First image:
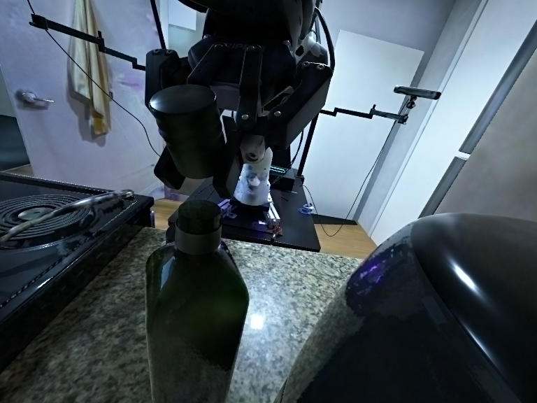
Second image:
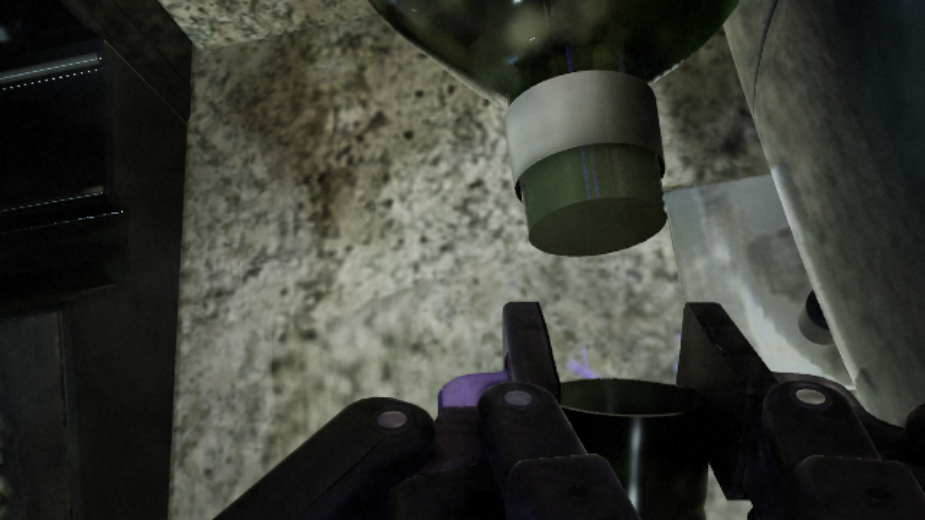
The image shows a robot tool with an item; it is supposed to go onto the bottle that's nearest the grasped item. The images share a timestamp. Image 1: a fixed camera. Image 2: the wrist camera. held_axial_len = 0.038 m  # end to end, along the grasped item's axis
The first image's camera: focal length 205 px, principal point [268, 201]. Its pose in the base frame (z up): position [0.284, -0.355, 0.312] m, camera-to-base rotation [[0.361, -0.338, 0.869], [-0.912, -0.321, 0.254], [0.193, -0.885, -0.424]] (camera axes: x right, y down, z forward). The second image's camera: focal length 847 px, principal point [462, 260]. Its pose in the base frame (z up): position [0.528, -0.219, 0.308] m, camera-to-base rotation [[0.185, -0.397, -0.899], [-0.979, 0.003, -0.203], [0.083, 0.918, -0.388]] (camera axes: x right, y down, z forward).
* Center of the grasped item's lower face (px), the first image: [202, 161]
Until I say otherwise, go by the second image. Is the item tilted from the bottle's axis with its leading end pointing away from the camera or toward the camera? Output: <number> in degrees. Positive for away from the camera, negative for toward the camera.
-26
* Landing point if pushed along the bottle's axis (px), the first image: [199, 209]
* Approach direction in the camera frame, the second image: [-0.08, -0.92, 0.39]
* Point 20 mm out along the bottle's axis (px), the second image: [612, 325]
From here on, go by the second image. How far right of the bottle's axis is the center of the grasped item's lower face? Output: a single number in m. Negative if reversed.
-0.0002
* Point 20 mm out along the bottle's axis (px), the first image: [202, 181]
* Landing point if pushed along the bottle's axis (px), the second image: [596, 229]
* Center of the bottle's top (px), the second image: [597, 229]
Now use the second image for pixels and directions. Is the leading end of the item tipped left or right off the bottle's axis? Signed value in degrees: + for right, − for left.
10
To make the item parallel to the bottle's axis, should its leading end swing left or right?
Left
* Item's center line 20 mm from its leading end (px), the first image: [193, 131]
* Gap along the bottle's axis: 0.0332 m
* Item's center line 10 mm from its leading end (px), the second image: [621, 449]
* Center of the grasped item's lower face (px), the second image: [622, 395]
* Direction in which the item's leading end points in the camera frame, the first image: [-0.01, 0.63, 0.78]
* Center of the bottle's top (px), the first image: [200, 208]
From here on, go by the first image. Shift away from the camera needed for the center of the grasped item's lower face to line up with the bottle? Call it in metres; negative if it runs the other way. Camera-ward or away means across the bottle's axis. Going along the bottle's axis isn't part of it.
0.0002
